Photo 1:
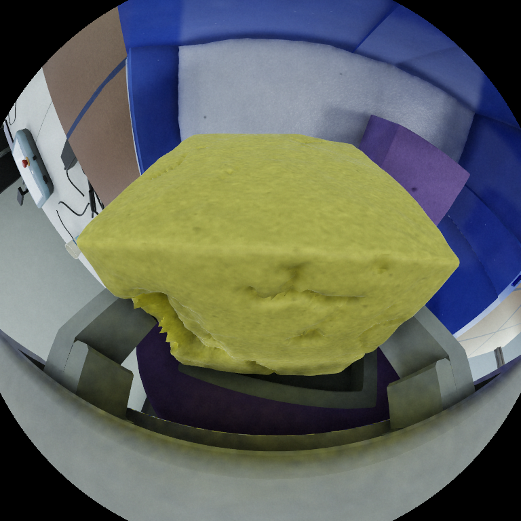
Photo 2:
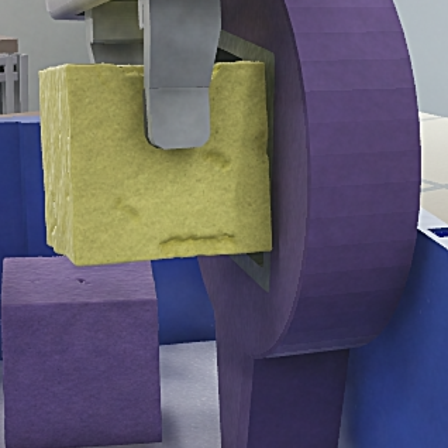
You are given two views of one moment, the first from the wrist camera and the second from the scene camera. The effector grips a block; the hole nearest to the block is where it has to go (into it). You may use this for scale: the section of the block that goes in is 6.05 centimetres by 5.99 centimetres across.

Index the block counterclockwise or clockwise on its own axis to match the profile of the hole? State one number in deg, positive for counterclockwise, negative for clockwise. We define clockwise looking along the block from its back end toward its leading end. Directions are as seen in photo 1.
-10
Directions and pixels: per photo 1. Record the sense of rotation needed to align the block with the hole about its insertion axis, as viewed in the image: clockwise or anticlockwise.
clockwise
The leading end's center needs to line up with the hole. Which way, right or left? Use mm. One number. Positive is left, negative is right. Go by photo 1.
-13.0
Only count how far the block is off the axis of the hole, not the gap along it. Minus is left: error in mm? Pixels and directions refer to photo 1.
-13.0 mm
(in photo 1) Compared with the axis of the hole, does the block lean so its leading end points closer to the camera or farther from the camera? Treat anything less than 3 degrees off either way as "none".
none
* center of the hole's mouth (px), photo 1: [294, 309]
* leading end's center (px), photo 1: [264, 306]
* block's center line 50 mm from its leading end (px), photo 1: [272, 202]
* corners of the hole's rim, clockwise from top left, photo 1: [243, 247], [358, 268], [362, 392], [196, 361]
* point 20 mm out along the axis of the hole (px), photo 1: [302, 282]
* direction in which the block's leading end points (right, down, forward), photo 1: [-0.02, 0.69, 0.72]
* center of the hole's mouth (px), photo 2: [234, 151]
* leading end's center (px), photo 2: [242, 153]
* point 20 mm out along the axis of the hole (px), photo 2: [178, 154]
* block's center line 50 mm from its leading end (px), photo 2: [93, 160]
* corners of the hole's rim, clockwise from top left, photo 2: [208, 42], [267, 70], [263, 270], [207, 218]
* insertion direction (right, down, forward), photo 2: [0.93, -0.07, 0.37]
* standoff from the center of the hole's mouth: 1.4 mm
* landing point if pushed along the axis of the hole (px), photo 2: [246, 153]
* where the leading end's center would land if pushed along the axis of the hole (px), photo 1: [264, 308]
